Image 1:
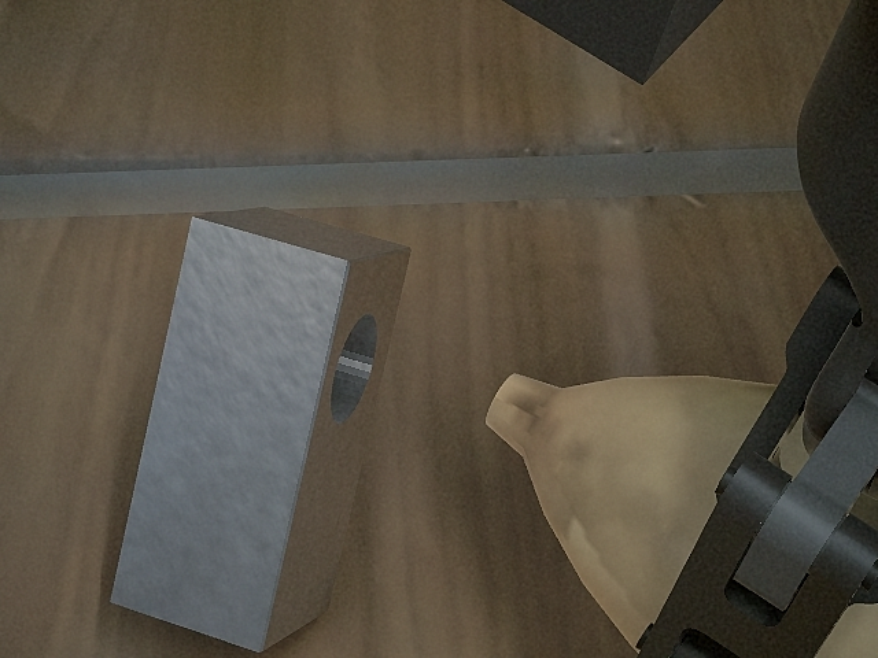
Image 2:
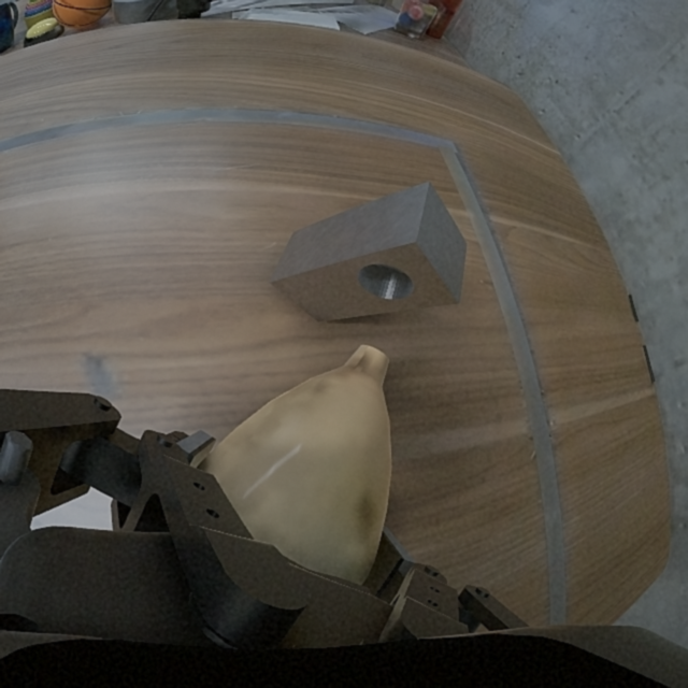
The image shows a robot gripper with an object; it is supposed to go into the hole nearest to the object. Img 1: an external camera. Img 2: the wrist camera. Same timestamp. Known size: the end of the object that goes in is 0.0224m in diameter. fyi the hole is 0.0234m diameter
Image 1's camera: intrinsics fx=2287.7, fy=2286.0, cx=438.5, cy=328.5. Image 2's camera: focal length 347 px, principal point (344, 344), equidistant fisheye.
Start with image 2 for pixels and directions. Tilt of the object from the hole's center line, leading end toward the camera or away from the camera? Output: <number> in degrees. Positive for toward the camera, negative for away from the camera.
5
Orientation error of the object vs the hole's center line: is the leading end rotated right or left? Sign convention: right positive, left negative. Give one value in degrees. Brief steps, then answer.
Leading end at (375, 351)
50 mm back along its center line: (309, 472)
If it were straight, that would be at (336, 484)
The difference has a component of 30.1 px left
At about 2.95 px/mm, that's 30.1 / 2.95 = 10.2 mm
Its tail end leans asin(10.2 / 50) = 12° that way, so its leading end points right
=> 12
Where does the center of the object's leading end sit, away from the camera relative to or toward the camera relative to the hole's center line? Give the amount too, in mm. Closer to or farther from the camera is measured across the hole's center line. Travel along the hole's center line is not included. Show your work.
Image 2: leading end at (375, 351), hole at (385, 282)
Image 1: leading end at (497, 396), hole at (354, 368)
Let g be the gap along the axis, d the offset away from image 2's camera, and s the offset to the right in image 2
s ≈ 3.7 mm
In image 2 it looks 25.3 mm out along the axis: 0.82 g + 0.57 d - 0.01 s = 25.3
In image 1 it looks -2.8 mm across the axis (down is positive): 0.48 d - 0.88 s = -2.8
Solving: g = 30.2 mm, d = 1.0 mm
=> Away, 1.0 mm
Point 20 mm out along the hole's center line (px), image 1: (444, 395)
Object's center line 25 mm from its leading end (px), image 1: (602, 457)
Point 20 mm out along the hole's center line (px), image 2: (373, 324)
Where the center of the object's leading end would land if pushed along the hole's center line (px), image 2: (393, 286)
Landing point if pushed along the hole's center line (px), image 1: (361, 356)
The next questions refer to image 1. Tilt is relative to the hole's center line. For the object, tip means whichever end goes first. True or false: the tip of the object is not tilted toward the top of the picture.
False
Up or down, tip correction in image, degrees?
Down 13°
